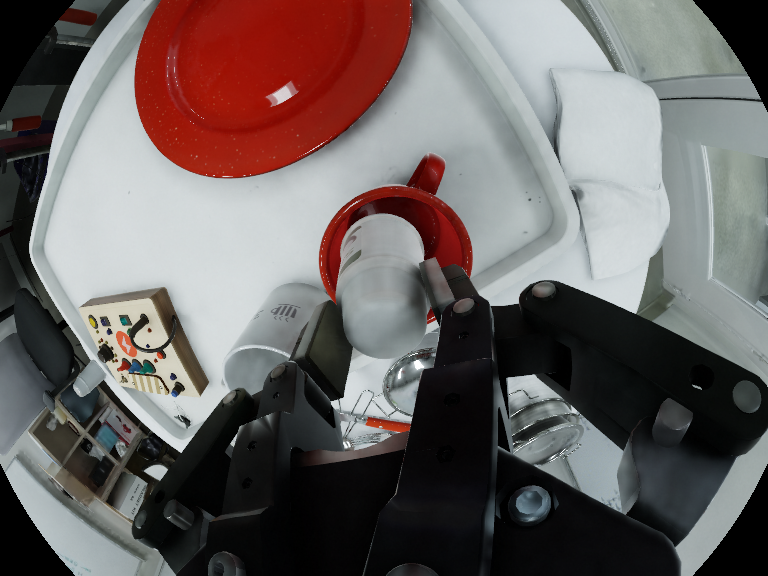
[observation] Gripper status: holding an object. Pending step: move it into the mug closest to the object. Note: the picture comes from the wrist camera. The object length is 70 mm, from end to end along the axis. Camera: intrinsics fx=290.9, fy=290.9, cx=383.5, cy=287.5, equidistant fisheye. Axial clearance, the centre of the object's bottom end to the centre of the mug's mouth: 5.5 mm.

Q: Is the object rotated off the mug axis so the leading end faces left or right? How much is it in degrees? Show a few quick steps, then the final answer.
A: Leading end at (382, 252)
50 mm back along its center line: (384, 302)
If it were straight, that would be at (379, 293)
The difference has a component of 4.1 px right
At about 2.55 px/mm, that's 4.1 / 2.55 = 1.6 mm
Its back end leans asin(1.6 / 50) = 2° that way, so its leading end points left
Answer: 2° left
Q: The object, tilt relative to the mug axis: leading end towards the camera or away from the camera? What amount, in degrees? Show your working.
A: If it were straight, the object would be seen about 18° from end-on
It's seen about 23° from end-on
Its back end leans 23 - 18 = 5° away from the camera, so its leading end points towards the camera
Answer: 5° towards
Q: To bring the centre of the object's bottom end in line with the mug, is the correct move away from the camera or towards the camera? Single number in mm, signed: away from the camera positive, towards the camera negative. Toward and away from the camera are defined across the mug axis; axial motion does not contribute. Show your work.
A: Leading end at (382, 252), mug at (396, 266)
Gap along the axis ≈ 5.5 mm
Pushed straight in, it lands at (382, 249)
Its miss has a component of 17.1 px towards the camera
Scale that way ≈ 1.65 px/mm
Offset = 17.1 / 1.65 = 10.4 mm
Answer: 10.4
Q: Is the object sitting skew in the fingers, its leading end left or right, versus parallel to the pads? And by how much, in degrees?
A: 0°
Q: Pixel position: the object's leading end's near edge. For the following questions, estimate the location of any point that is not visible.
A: (381, 212)
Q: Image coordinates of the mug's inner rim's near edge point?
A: (395, 194)
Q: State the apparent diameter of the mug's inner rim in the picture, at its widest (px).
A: 140
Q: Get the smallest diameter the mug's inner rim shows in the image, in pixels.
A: 131
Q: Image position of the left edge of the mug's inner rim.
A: (325, 267)
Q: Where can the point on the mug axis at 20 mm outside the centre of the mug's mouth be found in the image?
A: (397, 280)
